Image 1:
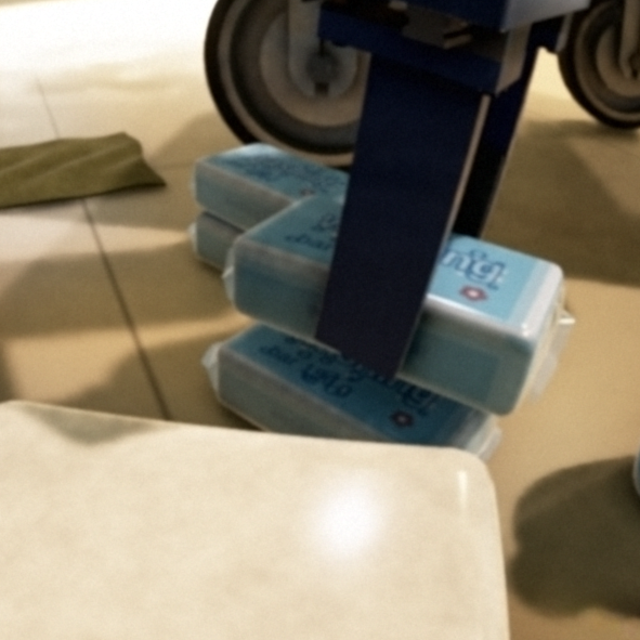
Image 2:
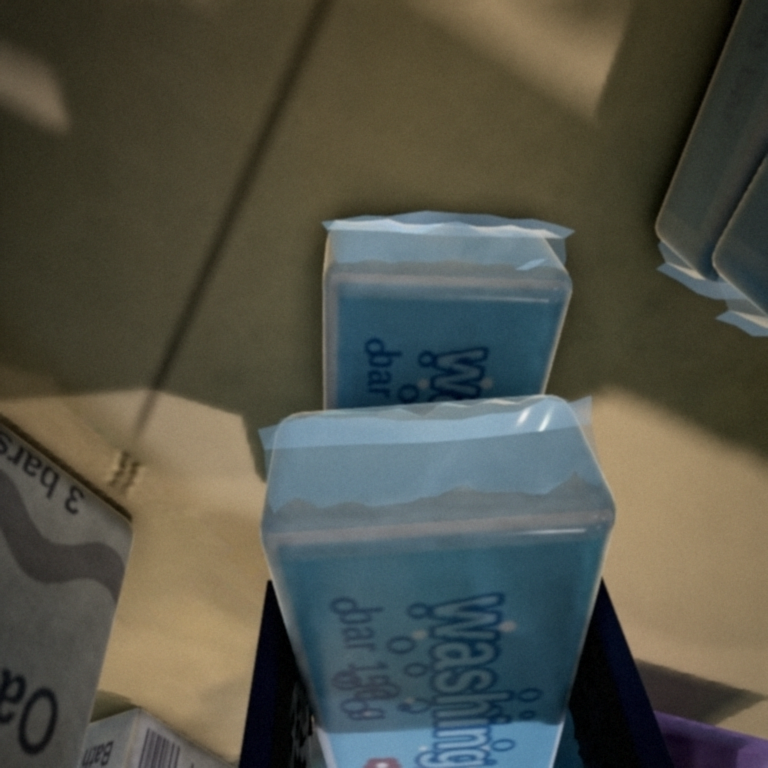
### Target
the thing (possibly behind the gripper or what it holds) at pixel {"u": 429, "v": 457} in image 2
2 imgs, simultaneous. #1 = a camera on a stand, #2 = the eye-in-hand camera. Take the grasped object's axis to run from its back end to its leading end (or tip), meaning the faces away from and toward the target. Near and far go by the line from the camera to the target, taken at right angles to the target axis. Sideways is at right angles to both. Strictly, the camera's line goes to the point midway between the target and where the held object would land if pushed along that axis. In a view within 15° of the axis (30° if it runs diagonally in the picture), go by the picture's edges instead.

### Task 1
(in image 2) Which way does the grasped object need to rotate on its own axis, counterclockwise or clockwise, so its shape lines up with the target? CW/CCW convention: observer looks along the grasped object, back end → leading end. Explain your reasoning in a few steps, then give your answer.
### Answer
Across its leading end, its midline runs from (318, 574) to (536, 559)
Matched to the target, that would run from (317, 566) to (534, 567)
So it's rolled about 7° counterclockwise
Answer: Clockwise

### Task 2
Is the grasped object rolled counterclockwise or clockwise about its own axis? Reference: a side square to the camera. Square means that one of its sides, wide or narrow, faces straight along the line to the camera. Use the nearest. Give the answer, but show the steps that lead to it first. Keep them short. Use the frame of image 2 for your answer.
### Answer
Across its leading end, its midline runs from (318, 574) to (536, 559)
Square to the camera, that would run from (319, 577) to (537, 555)
So it's rolled about 3° clockwise
Answer: Clockwise

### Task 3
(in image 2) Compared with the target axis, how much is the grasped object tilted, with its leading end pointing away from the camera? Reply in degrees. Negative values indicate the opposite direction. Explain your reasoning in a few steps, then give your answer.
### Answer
If it were straight, the grasped object would be seen about 54° from end-on
It's seen about 54° from end-on
Its back end leans 54 - 54 = 0°
Answer: 0

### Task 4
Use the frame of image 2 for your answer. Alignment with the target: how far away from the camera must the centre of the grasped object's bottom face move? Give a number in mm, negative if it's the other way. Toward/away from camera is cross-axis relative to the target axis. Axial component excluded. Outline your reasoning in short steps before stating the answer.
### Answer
Image 2: leading end at (427, 566), target at (429, 457)
Image 1: leading end at (391, 328), target at (357, 368)
Let g be the gap along the axis, d the offset away from image 2's camera, and s the offset to the right in image 2
s ≈ -3.8 mm
In image 2 it looks 23.7 mm out along the axis: 0.69 g + 0.72 d + 0.01 s = 23.7
In image 1 it looks 14.3 mm out along the axis: 0.8 g - 0.18 d + 0.57 s = 14.3
Solving: g = 23.0 mm, d = 10.9 mm
Answer: -10.9

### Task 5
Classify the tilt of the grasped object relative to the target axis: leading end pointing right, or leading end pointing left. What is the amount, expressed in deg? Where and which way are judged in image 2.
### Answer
0 deg
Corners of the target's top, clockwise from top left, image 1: (217, 343), (296, 296), (500, 390), (438, 467)
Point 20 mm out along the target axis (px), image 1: (364, 320)
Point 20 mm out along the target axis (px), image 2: (438, 522)
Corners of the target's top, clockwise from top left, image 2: (329, 276), (573, 284), (494, 576), (329, 576)
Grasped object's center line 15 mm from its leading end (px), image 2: (434, 630)
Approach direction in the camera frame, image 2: [-0.04, -0.59, 0.81]
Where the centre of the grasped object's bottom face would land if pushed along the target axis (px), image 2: (418, 490)
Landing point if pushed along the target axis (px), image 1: (381, 383)

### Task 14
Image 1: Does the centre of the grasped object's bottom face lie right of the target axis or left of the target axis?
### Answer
Right

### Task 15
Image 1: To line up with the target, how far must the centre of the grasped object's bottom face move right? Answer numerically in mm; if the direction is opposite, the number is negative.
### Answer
-9.4
